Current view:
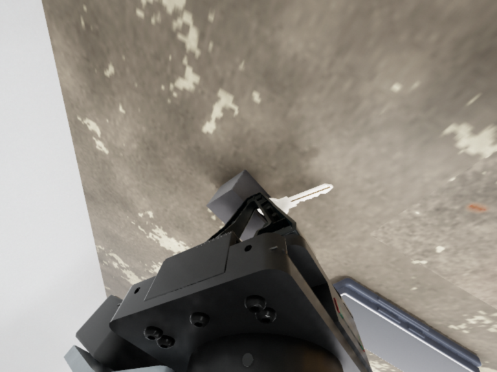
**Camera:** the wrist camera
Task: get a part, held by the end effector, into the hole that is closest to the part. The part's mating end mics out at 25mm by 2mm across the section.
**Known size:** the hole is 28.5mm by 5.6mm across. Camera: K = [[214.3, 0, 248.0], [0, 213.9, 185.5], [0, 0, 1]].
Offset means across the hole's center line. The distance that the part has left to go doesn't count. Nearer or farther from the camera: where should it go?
farther
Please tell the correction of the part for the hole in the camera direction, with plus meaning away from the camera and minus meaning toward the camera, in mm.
+6.9 mm
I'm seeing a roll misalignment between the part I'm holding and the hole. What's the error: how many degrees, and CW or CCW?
17° CCW
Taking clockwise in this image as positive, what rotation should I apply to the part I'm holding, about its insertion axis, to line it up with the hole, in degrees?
+17°
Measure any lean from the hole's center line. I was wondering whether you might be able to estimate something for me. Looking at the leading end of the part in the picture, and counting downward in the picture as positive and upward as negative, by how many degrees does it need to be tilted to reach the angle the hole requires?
+3°
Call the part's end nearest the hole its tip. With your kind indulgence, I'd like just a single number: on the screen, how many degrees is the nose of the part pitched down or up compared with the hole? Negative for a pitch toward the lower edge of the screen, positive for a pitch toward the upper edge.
+3°
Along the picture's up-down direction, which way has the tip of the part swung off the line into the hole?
Upward
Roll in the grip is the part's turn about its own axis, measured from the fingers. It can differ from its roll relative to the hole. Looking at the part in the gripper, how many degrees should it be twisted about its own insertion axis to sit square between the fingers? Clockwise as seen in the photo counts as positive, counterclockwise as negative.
15°
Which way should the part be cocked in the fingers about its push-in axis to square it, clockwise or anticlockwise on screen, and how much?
clockwise, 15°
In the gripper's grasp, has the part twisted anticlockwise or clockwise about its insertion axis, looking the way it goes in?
Anticlockwise
